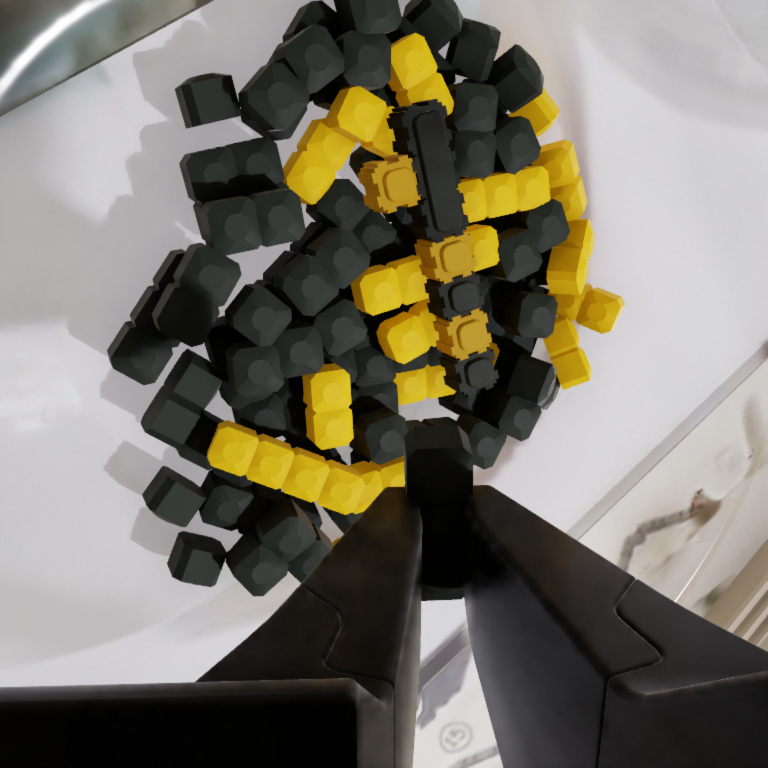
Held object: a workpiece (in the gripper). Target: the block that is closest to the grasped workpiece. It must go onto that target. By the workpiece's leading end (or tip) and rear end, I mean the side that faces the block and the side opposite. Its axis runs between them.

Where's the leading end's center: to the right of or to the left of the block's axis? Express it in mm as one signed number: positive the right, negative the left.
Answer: 0.5
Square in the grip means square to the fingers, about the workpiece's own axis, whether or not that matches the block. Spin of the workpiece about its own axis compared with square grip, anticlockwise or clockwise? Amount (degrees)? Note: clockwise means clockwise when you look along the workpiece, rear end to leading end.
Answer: anticlockwise, 1.3°
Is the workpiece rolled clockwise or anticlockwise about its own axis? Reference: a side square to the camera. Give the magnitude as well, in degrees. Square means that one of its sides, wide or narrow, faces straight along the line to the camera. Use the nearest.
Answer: clockwise, 8.3°
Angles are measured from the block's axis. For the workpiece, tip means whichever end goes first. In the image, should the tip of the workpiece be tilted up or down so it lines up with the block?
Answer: down
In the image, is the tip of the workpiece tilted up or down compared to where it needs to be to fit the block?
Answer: up
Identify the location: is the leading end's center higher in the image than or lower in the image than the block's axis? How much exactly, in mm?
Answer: lower, 2.2 mm
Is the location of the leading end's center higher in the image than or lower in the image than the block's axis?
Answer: lower
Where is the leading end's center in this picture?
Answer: (435, 501)
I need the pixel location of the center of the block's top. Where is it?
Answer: (334, 411)
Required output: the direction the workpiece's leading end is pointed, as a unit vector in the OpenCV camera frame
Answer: [-0.03, -0.38, 0.92]
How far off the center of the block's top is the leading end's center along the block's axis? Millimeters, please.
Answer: 39.6 mm
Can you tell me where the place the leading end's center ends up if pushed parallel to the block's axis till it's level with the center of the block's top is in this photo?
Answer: (336, 422)
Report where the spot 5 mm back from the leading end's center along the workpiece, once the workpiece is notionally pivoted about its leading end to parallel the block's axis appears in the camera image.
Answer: (452, 515)
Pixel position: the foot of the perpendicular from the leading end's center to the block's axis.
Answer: (432, 487)
